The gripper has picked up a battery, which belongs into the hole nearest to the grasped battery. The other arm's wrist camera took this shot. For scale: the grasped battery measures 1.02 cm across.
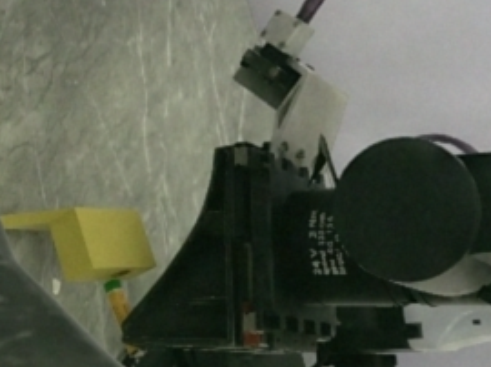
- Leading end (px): [110, 281]
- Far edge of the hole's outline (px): [120, 276]
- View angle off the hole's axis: 78°
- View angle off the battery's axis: 70°
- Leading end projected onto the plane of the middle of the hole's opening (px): [109, 277]
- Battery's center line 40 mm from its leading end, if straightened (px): [132, 351]

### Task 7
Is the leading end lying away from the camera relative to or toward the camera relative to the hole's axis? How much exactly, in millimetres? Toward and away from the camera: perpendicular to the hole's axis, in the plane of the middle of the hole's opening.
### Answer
Hard to tell from this view: probably between 10.0 mm toward and 10.0 mm away. I'd look again from closer, or from another side.

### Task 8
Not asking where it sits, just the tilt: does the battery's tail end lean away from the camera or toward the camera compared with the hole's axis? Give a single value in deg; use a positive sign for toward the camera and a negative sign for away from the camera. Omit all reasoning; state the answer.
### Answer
8
